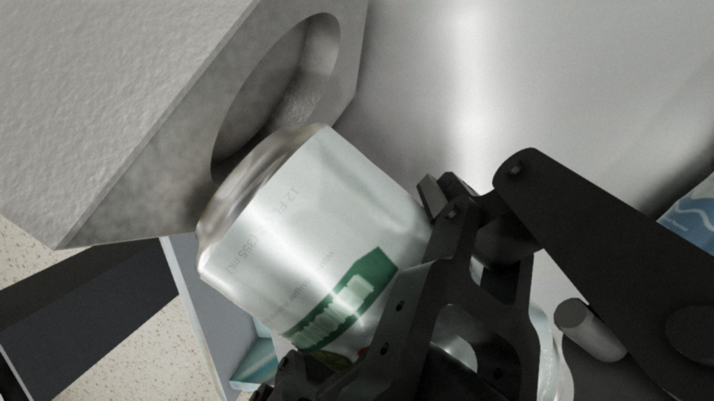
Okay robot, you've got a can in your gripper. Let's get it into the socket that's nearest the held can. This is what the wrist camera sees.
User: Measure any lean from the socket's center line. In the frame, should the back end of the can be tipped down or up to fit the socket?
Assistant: up
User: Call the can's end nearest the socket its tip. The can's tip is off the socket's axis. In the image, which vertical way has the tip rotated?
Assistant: Up
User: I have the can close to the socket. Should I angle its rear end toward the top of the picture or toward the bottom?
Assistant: Top
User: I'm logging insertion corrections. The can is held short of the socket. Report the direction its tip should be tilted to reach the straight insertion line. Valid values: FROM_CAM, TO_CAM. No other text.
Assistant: FROM_CAM
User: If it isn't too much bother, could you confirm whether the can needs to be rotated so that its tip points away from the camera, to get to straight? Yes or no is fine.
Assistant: Yes
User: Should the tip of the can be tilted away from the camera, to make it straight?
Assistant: Yes
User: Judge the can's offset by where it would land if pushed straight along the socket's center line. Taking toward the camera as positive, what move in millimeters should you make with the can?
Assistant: 2.7 mm
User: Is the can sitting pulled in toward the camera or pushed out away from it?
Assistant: Pushed out away from the camera, 2.7 mm.
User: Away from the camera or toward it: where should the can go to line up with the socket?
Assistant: Toward it
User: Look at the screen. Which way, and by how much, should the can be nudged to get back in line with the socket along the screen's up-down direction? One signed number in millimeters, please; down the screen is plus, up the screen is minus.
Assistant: -27.1 mm
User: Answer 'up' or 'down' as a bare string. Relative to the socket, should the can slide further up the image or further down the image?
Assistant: up
